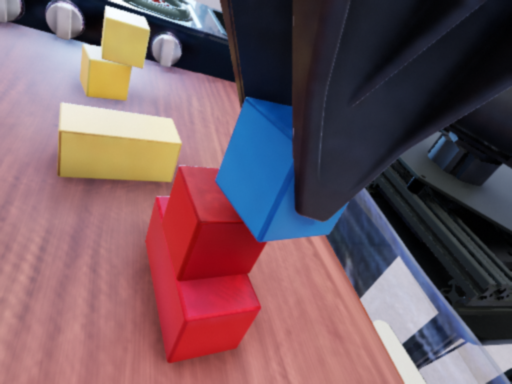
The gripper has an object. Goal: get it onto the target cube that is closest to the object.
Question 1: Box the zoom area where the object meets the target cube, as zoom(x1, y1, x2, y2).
zoom(120, 114, 390, 384)
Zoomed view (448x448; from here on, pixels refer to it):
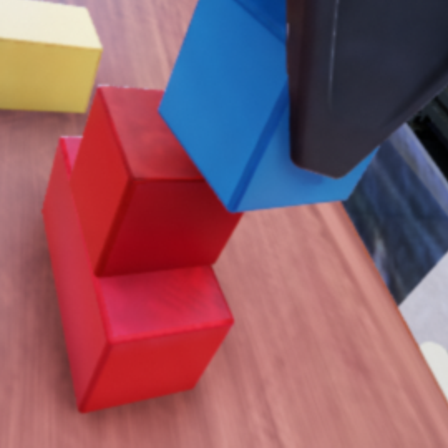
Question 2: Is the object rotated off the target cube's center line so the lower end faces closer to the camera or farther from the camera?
Closer
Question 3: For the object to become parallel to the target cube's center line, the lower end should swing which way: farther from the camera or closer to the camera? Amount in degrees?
Farther, 5 degrees
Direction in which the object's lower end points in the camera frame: [-0.35, 0.81, 0.47]
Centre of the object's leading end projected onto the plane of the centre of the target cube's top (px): (237, 180)
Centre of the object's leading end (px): (250, 156)
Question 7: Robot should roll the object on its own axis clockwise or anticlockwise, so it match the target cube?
clockwise
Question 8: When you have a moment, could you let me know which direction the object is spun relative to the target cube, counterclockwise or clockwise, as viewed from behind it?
Counterclockwise
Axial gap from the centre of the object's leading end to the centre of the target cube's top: 6.6 mm
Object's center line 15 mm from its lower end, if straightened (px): (282, 94)
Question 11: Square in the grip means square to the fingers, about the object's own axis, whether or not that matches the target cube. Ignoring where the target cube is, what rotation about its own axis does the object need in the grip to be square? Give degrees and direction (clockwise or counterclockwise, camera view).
6° clockwise
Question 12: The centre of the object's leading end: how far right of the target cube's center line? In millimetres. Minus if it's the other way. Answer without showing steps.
14.9
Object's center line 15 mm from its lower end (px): (281, 90)
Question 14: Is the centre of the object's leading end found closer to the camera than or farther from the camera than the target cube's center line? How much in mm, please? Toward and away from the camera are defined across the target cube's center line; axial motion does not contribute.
Closer, 7.6 mm
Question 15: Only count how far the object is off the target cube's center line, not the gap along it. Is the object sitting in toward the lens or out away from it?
in
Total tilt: 5 degrees
